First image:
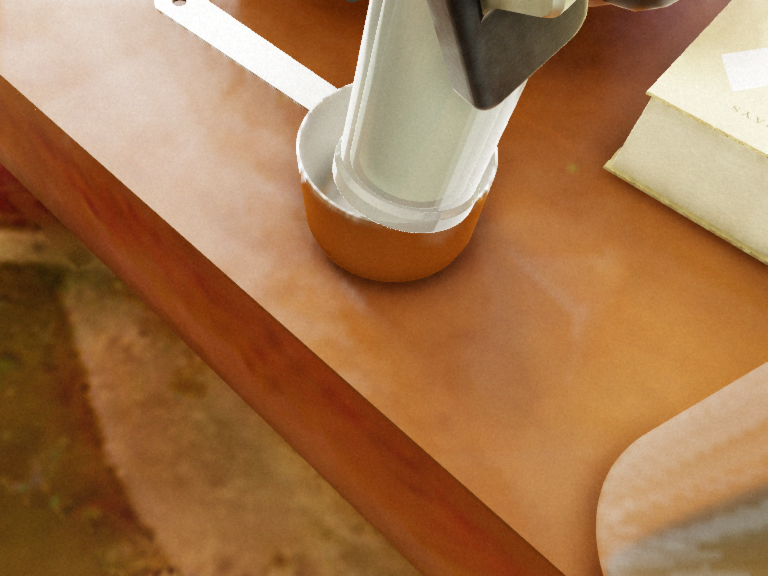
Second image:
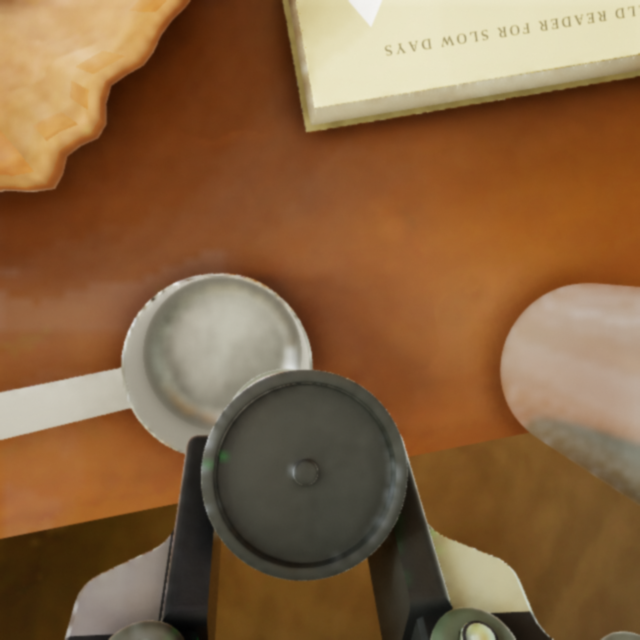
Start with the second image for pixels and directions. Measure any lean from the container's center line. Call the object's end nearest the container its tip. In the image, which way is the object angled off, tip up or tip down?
Tip down

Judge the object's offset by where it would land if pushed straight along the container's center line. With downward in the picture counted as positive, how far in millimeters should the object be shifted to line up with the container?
-14.9 mm

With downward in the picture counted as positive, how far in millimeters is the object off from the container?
+14.9 mm

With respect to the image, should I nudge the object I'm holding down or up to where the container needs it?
up

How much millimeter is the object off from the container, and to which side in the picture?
18.7 mm to the right

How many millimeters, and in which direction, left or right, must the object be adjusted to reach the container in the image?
18.7 mm, left

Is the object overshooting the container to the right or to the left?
right
